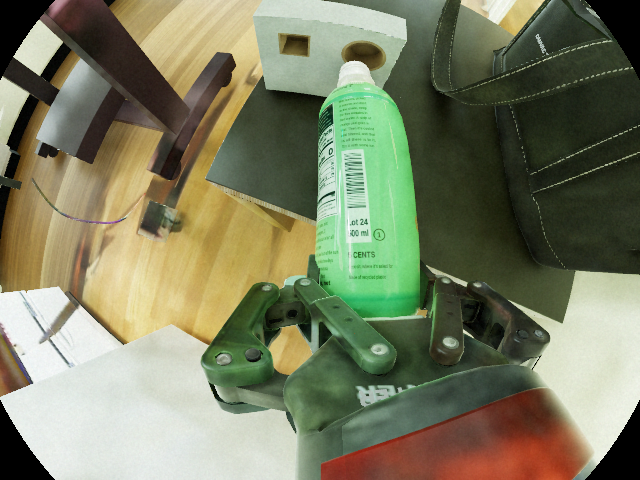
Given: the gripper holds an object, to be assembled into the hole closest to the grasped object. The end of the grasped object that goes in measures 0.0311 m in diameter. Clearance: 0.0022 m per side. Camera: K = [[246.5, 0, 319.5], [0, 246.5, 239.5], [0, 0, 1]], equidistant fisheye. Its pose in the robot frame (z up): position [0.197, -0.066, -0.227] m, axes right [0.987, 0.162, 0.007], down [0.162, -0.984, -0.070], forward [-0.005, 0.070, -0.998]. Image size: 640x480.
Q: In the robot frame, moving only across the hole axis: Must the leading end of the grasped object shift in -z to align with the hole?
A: no
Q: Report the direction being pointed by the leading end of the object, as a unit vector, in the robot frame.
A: [-0.15, 0.98, -0.10]
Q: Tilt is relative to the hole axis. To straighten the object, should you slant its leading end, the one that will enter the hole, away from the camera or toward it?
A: toward
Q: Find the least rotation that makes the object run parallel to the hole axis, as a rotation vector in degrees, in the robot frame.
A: [6, 0, -9]
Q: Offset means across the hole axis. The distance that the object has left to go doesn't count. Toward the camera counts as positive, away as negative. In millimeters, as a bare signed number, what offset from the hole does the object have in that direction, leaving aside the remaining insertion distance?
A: -9.6
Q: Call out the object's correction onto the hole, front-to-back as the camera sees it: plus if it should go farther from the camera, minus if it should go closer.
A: -9.6 mm
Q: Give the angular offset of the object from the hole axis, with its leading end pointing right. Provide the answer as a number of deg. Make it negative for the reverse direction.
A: -9
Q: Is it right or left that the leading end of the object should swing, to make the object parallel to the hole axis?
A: right
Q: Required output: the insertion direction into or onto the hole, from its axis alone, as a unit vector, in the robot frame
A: [0.00, 1.00, 0.00]
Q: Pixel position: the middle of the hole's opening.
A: (363, 56)
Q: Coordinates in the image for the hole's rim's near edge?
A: (365, 42)
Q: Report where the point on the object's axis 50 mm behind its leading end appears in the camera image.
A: (358, 109)
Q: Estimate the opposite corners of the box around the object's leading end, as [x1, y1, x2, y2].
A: [340, 60, 368, 79]
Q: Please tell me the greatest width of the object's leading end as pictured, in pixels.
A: 28 px
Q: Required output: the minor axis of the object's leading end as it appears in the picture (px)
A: 19 px
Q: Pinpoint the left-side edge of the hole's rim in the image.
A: (344, 54)
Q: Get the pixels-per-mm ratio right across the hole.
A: 1.1
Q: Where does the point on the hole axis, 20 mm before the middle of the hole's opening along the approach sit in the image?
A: (362, 71)
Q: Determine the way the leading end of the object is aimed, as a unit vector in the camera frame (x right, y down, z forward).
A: [0.01, -0.98, 0.17]
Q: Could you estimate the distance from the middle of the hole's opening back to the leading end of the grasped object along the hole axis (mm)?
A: 11.6 mm
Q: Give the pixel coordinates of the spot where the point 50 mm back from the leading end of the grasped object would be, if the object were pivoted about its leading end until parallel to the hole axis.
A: (348, 112)
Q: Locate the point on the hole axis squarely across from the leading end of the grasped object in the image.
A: (362, 64)
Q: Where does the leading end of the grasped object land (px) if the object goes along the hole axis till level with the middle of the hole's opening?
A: (355, 62)
